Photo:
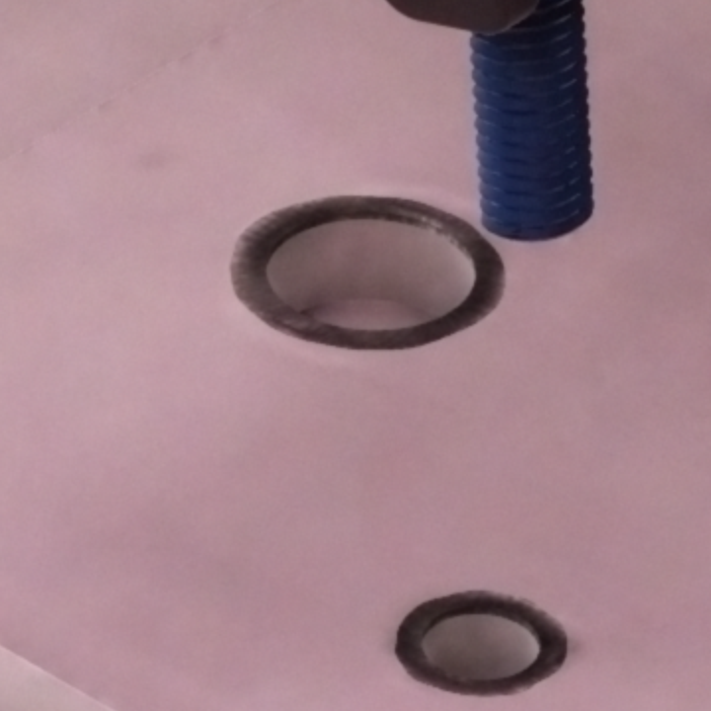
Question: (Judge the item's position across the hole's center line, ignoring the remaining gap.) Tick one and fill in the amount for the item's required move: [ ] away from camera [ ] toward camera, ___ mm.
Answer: Toward camera, 6 mm
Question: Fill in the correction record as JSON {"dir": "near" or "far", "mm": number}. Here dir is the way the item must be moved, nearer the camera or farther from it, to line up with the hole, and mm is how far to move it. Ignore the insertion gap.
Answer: {"dir": "near", "mm": 6}
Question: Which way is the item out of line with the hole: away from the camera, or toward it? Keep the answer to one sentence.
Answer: It is out of line away from the camera.
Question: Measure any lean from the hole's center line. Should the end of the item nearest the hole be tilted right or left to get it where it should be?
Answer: left
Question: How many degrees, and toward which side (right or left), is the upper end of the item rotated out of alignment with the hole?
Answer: 5.9° to the left
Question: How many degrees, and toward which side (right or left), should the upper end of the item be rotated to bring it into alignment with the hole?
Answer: 5.9° to the right
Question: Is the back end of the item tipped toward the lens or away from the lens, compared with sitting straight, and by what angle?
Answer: Away from the lens, 5.4°
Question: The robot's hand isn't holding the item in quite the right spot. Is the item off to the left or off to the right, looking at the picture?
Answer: It's off to the right.
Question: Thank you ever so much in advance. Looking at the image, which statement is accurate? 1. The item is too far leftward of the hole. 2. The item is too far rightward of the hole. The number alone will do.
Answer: 2
